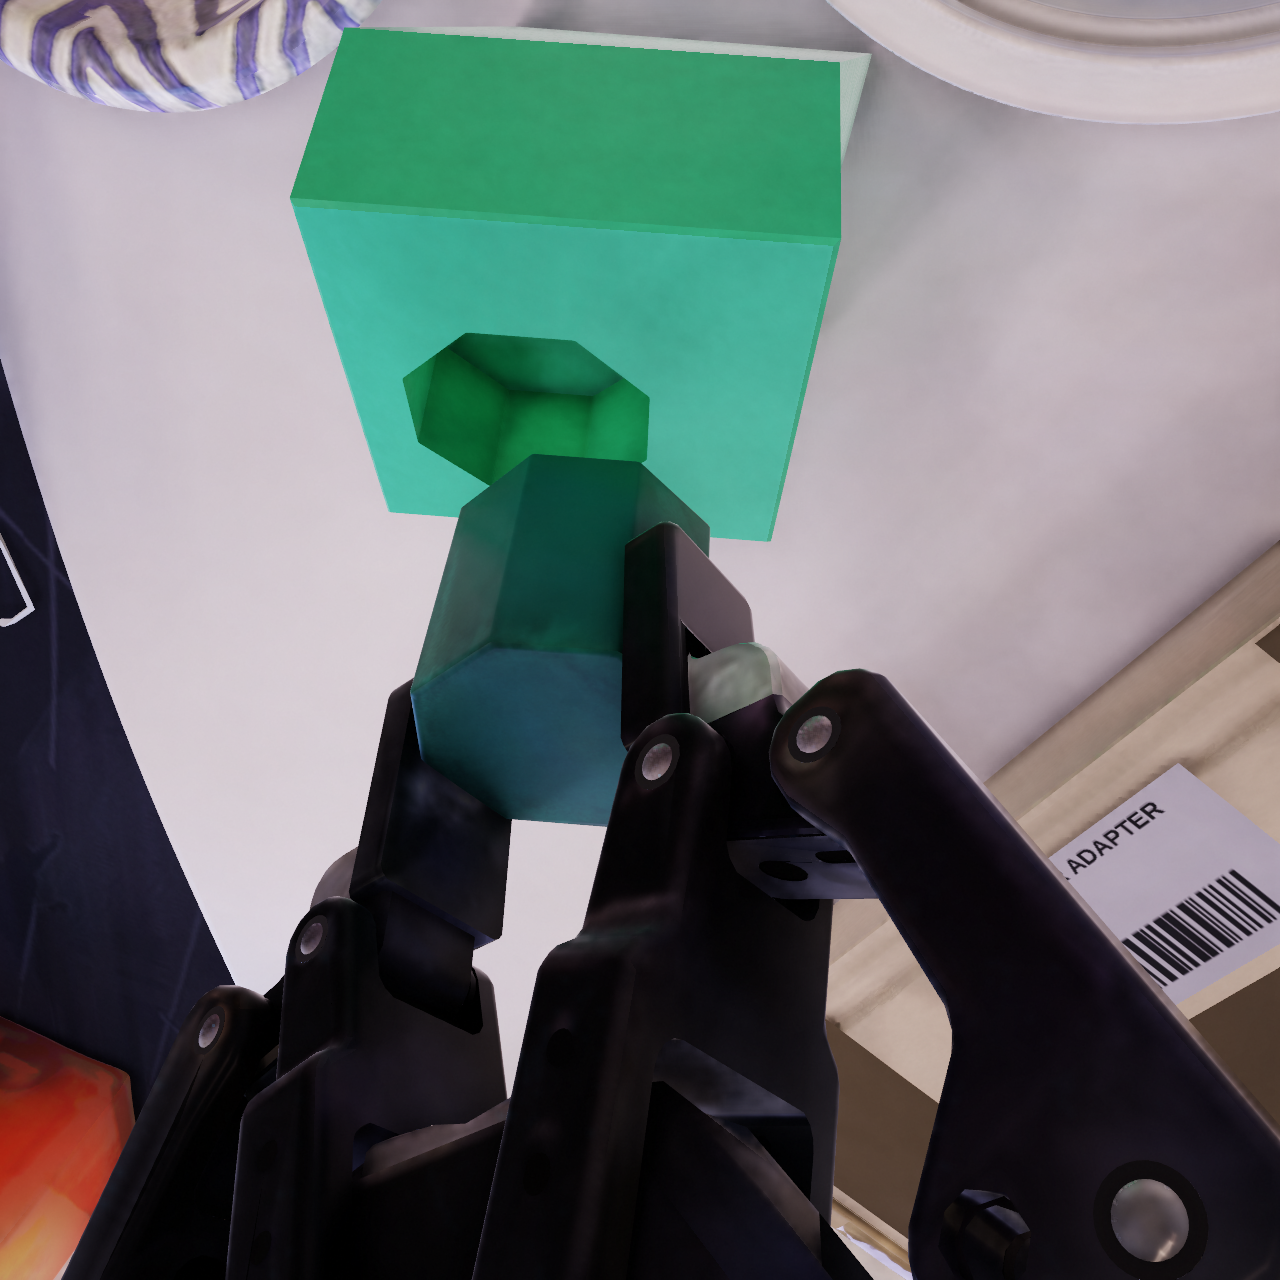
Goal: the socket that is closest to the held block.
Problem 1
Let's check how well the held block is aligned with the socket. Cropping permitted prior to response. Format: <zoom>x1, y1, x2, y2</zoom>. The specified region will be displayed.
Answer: <zoom>160, 150, 900, 890</zoom>
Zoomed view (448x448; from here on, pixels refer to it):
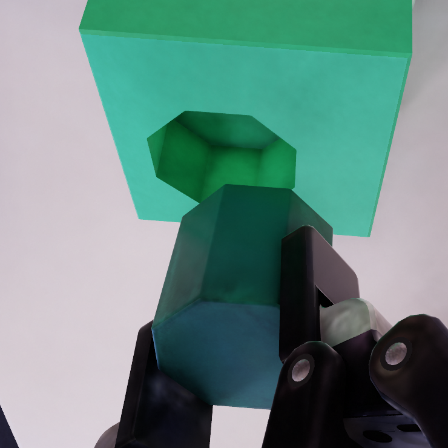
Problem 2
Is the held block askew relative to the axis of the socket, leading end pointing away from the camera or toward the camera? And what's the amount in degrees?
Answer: away, 16 degrees
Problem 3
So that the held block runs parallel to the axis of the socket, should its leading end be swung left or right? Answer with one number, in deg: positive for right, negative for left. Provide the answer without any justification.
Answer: -2
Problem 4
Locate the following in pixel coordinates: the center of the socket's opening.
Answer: (223, 163)
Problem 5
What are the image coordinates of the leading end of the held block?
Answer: (257, 244)
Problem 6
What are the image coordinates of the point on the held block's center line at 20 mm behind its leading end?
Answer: (249, 299)
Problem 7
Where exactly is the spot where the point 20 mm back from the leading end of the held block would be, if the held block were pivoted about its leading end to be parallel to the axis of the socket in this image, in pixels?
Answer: (249, 311)
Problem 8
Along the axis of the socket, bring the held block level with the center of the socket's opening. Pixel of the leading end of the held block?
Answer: (266, 170)
